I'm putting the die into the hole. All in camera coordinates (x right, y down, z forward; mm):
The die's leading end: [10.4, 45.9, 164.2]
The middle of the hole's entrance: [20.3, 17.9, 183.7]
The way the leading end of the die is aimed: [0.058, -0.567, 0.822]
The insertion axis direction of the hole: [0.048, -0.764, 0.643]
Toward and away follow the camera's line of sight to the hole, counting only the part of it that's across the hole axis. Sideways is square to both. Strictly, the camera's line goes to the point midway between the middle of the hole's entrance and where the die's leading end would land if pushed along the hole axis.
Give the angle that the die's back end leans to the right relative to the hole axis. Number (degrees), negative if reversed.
0
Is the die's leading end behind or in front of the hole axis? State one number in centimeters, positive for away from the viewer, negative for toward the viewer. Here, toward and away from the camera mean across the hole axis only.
0.26
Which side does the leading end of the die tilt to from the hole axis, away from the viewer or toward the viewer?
Away
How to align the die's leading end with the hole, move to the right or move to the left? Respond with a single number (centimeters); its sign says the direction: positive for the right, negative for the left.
0.84
